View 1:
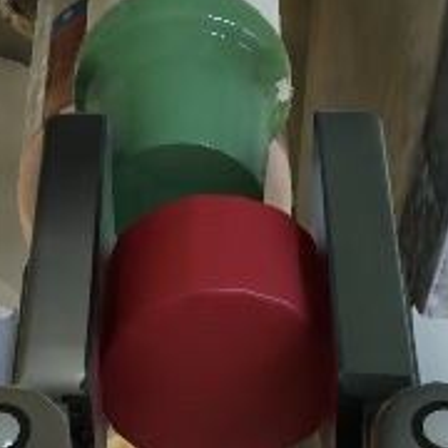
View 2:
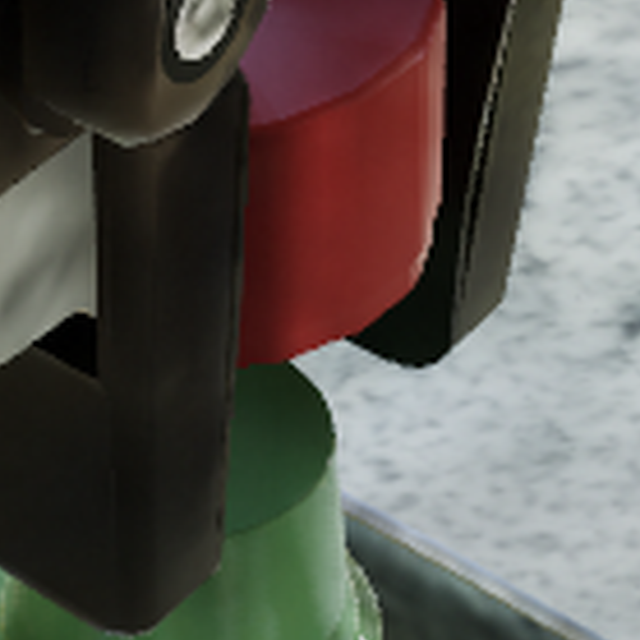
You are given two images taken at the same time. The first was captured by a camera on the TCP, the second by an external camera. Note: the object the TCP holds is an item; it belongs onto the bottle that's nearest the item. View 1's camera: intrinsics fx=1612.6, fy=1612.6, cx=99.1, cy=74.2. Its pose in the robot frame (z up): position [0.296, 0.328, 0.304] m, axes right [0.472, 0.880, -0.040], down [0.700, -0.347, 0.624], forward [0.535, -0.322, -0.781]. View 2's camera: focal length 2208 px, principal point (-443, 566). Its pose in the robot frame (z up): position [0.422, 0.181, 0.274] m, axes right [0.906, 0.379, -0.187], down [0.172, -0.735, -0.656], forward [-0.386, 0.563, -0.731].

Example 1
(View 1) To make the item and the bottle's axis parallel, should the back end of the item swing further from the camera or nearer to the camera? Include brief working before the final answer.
Leading end at (213, 283)
10 mm back along its center line: (216, 352)
If it were straight, that would be at (215, 358)
The difference has a component of 6.5 px nearer to the camera
At about 6.97 px/mm, that's 6.5 / 6.97 = 0.9 mm
Its back end leans asin(0.9 / 10) = 5° that way, so its leading end points further from the camera
Answer: further

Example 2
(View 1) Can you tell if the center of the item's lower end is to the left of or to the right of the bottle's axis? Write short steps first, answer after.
Leading end at (213, 283), bottle at (181, 204)
Gap along the axis ≈ 12.4 mm
Pushed straight on, it lands at (212, 200)
Its miss has a component of 30.8 px to the right
Scale that way ≈ 9.3 px/mm
Offset = 30.8 / 9.3 = 3.3 mm
Answer: right
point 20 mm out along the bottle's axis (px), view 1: (181, 344)
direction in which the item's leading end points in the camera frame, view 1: [0.04, -0.55, 0.84]
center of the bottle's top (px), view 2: (178, 430)
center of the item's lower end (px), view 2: (213, 238)
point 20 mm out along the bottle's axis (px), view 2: (185, 164)
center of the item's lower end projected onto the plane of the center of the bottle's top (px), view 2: (207, 395)
